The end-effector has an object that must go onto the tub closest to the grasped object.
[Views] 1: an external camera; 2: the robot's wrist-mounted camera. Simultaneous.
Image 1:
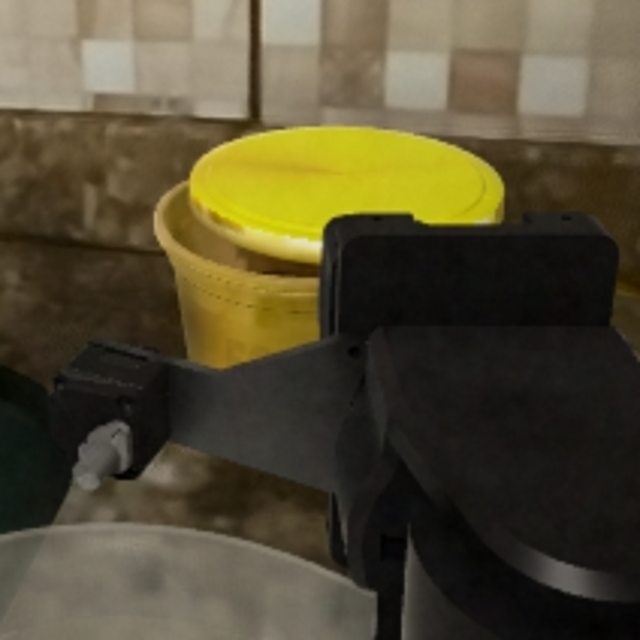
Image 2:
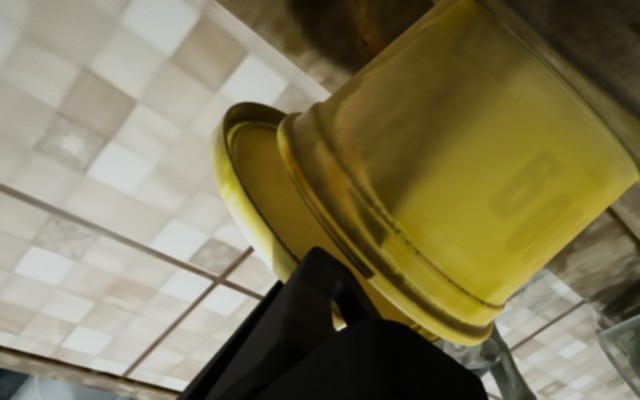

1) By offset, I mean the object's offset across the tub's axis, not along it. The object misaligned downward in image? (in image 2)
No
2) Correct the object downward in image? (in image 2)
Yes
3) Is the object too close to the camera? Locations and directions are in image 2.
Yes.
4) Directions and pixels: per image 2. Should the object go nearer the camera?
No
